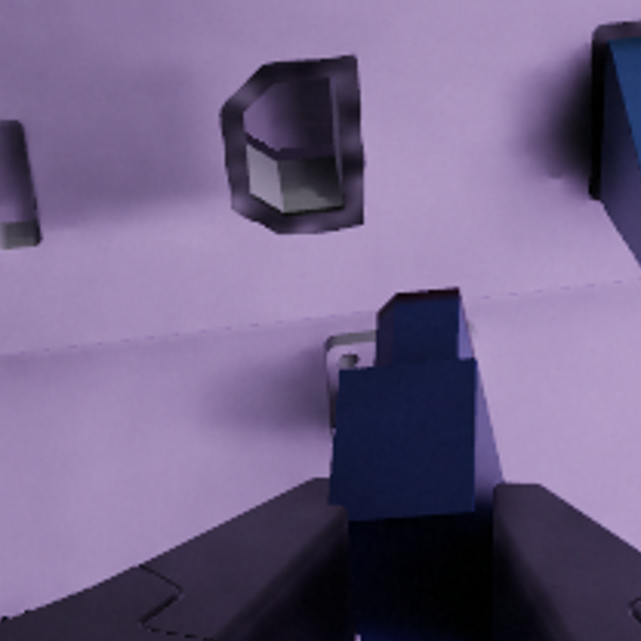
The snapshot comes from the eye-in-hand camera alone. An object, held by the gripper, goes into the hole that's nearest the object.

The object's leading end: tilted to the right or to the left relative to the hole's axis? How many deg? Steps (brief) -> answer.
Leading end at (432, 357)
20 mm back along its center line: (425, 536)
If it were straight, that would be at (469, 537)
The difference has a component of 43.5 px to the left
At about 12.13 px/mm, that's 43.5 / 12.13 = 3.6 mm
Its tail end leans asin(3.6 / 20) = 10° that way, so its leading end points to the right
So: 10° right
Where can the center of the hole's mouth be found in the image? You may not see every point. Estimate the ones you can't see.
(293, 150)
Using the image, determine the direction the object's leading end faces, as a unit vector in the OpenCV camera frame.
[0.07, -0.55, 0.83]
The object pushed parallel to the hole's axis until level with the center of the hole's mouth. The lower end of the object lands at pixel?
(386, 137)
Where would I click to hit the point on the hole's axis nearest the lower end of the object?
(327, 372)
